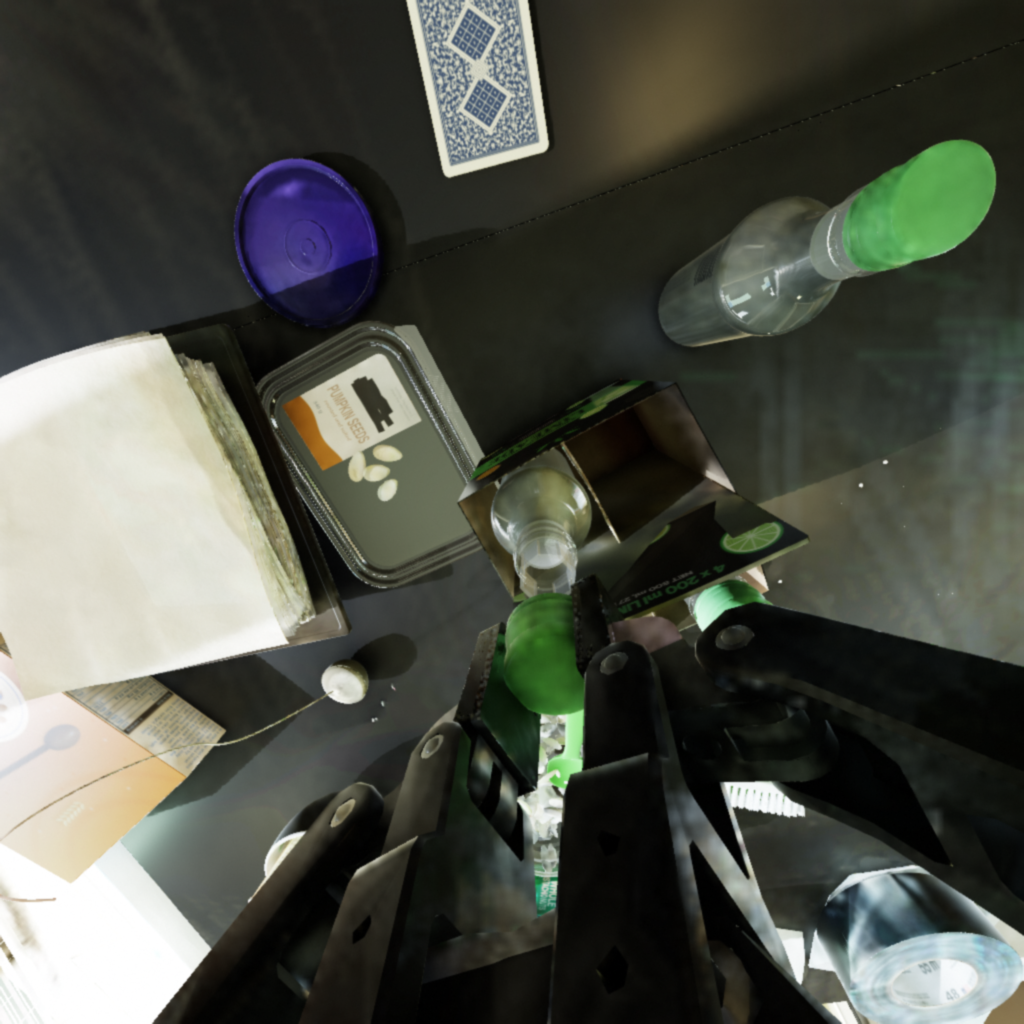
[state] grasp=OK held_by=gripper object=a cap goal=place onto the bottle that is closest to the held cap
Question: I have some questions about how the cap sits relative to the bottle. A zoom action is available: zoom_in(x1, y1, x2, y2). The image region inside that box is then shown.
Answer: zoom_in(430, 510, 630, 710)
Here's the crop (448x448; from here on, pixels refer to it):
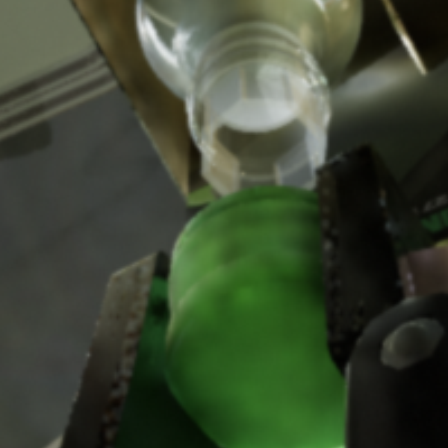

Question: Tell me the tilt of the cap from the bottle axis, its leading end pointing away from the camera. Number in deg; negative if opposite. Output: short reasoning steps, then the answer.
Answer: Leading end at (272, 270)
10 mm back along its center line: (279, 327)
If it were straight, that would be at (277, 322)
The difference has a component of 5.8 px away from the camera
At about 7.47 px/mm, that's 5.8 / 7.47 = 0.8 mm
Its back end leans asin(0.8 / 10) = 5° that way, so its leading end points towards the camera
Answer: -5

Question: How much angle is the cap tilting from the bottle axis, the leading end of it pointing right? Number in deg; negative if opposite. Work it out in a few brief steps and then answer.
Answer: Leading end at (272, 270)
10 mm back along its center line: (279, 327)
If it were straight, that would be at (277, 322)
The difference has a component of 0.6 px right
At about 8.89 px/mm, that's 0.6 / 8.89 = 0.1 mm
Its back end leans asin(0.1 / 10) = 1° that way, so its leading end points left
Answer: -1

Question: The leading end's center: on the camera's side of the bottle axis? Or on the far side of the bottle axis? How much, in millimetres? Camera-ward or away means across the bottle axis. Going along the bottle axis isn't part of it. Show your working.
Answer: Leading end at (272, 270), bottle at (263, 155)
Gap along the axis ≈ 30.2 mm
Pushed straight on, it lands at (261, 155)
Its miss has a component of 0.5 px towards the camera
Scale that way ≈ 5.82 px/mm
Offset = 0.5 / 5.82 = 0.1 mm
Answer: 0.1 mm to the camera's side

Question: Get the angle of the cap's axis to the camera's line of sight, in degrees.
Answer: 39

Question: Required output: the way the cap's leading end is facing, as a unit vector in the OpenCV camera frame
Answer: [0.02, -0.38, 0.92]

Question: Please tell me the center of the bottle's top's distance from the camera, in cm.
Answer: 14.3 cm
